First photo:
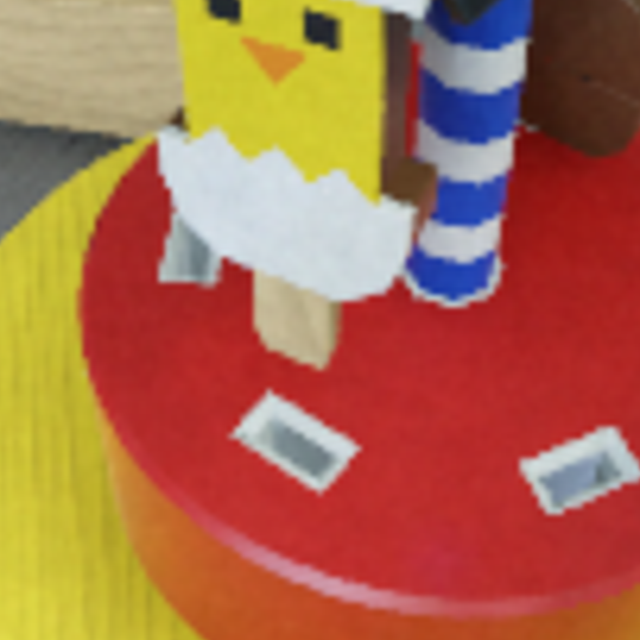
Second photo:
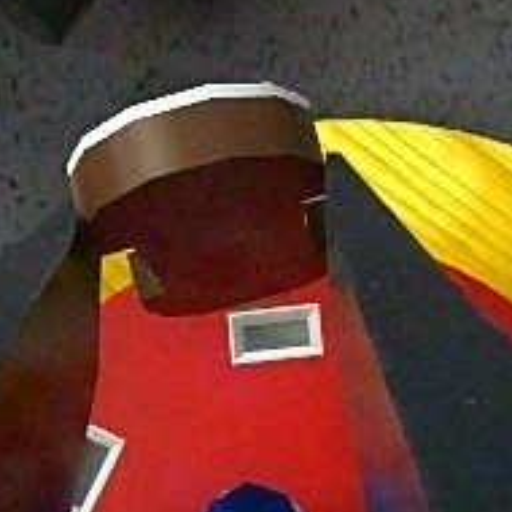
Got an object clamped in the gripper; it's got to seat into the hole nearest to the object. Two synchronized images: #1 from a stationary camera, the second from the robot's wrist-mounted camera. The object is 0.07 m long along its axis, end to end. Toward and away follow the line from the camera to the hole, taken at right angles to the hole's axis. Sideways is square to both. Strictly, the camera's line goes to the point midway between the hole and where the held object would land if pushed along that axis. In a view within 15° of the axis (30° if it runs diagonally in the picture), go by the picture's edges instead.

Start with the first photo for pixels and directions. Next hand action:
Roll the object 9° clockwise, as seen from its back end. Then guide it straight in.
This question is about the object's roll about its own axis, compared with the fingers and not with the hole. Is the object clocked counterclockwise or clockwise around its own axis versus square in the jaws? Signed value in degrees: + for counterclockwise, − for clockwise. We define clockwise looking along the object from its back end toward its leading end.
+11
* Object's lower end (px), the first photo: (295, 354)
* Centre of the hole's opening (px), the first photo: (295, 440)
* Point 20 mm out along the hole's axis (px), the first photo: (296, 338)
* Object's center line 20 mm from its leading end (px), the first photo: (297, 225)
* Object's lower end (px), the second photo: (259, 301)
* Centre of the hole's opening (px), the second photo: (275, 333)
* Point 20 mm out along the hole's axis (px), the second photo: (258, 299)
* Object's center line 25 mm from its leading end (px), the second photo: (237, 254)
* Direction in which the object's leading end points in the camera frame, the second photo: [0.11, 0.22, 0.97]
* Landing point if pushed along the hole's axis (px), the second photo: (274, 331)
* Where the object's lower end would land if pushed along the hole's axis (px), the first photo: (294, 443)
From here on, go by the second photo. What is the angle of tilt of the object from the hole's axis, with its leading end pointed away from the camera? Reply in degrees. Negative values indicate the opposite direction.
+2
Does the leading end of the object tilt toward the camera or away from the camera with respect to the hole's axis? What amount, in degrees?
2° away
